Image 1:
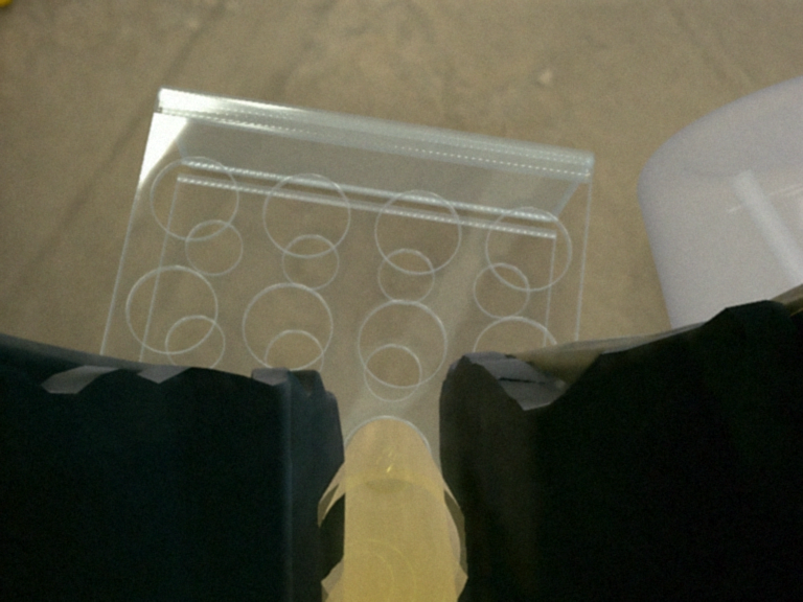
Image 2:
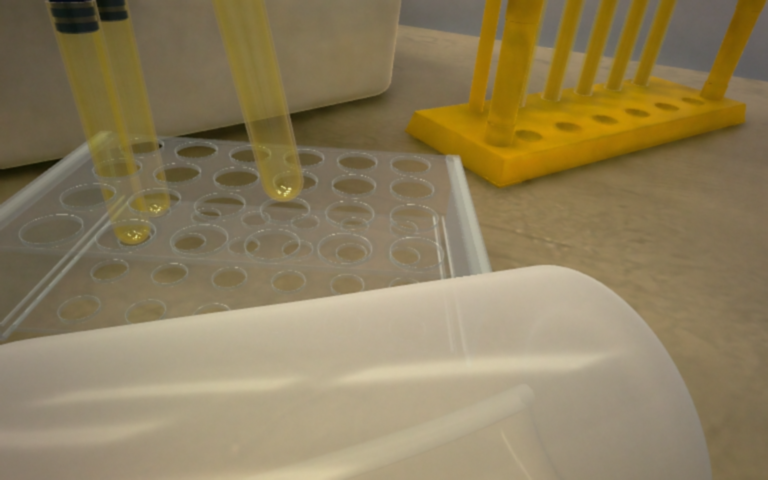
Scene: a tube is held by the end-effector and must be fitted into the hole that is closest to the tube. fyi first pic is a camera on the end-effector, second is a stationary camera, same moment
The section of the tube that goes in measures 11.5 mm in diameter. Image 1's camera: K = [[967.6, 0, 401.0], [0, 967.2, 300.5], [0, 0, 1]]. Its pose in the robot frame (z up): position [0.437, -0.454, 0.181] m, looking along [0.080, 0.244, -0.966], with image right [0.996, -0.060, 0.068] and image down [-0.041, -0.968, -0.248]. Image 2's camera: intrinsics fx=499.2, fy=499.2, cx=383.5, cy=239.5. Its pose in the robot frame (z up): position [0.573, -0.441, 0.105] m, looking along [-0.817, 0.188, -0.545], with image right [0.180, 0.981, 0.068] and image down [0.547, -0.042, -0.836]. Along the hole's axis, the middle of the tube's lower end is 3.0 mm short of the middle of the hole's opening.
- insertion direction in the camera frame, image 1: [-0.07, 0.25, 0.97]
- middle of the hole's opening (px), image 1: (386, 462)
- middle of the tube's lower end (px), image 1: (386, 455)
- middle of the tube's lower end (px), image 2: (287, 199)
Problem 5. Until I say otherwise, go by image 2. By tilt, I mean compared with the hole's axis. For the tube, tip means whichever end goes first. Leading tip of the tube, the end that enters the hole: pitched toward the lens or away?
Toward the lens
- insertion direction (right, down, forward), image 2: [-0.07, 0.84, 0.54]
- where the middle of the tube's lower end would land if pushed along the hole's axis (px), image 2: (287, 208)
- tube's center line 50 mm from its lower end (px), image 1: (387, 502)
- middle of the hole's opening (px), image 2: (285, 208)
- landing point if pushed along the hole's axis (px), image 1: (385, 457)
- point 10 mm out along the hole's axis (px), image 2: (283, 176)
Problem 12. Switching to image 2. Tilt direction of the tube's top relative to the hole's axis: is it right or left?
left
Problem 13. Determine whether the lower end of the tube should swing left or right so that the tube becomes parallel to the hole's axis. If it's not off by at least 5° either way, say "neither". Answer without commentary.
left
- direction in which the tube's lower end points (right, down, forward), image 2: [0.12, 0.85, 0.52]
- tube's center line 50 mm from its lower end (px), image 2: (239, 7)
